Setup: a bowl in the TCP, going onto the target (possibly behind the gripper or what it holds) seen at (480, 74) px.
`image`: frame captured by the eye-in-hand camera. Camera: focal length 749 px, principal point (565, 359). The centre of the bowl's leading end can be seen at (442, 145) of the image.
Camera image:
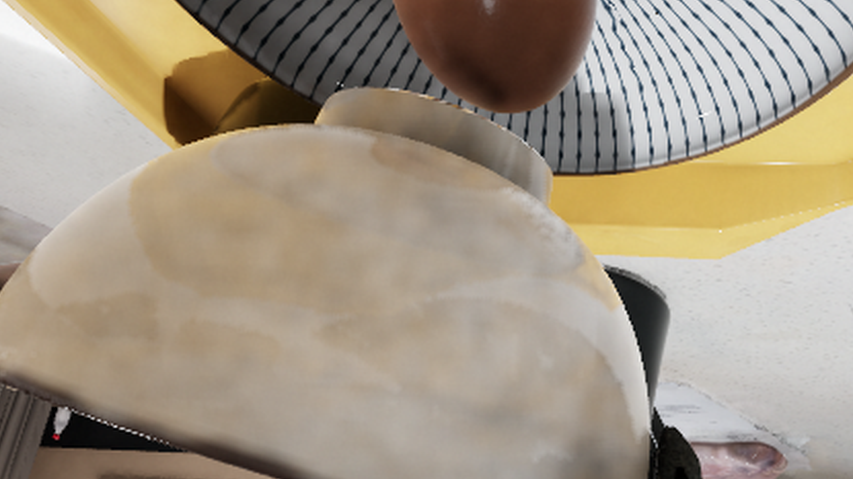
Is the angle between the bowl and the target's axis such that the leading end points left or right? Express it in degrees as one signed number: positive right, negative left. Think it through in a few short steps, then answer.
Leading end at (442, 145)
50 mm back along its center line: (375, 385)
If it were straight, that would be at (397, 383)
The difference has a component of 23.3 px left
At about 5.45 px/mm, that's 23.3 / 5.45 = 4.3 mm
Its rear end leans asin(4.3 / 50) = 5° that way, so its leading end points right
=> +5
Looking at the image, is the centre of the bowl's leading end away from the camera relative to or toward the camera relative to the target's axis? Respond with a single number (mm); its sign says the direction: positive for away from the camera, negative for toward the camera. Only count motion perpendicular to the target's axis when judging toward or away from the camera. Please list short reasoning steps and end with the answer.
Leading end at (442, 145), target at (480, 74)
Gap along the axis ≈ 15.1 mm
Pushed straight on, it lands at (454, 81)
Its miss has a component of 14.2 px away from the camera
Scale that way ≈ 3.01 px/mm
Offset = 14.2 / 3.01 = 4.7 mm
=> +4.7
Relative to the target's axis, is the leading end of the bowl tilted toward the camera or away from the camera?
Toward
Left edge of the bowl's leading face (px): (324, 107)
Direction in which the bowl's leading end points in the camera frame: [0.24, -0.96, 0.11]
